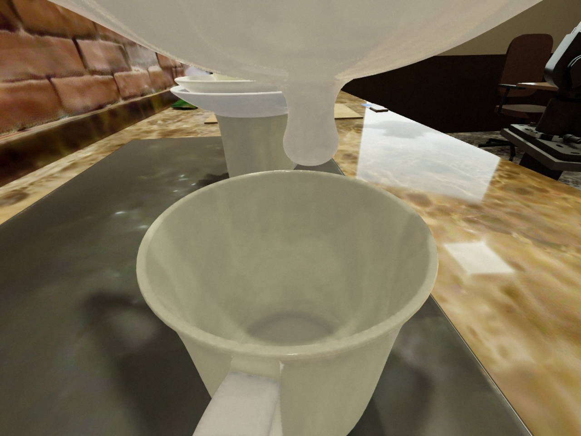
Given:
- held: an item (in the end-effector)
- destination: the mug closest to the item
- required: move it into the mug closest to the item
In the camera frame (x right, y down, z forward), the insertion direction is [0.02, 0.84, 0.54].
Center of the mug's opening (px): (286, 220)
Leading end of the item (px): (310, 162)
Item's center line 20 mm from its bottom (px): (311, 80)
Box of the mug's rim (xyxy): [144, 171, 429, 344]
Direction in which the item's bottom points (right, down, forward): [0.04, 0.84, 0.55]
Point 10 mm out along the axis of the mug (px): (286, 192)
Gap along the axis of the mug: 19.8 mm
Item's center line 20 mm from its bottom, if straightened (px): (312, 80)
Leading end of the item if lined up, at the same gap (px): (285, 161)
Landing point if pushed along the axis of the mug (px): (309, 222)
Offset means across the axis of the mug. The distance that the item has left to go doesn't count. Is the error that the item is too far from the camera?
No
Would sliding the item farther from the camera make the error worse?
No
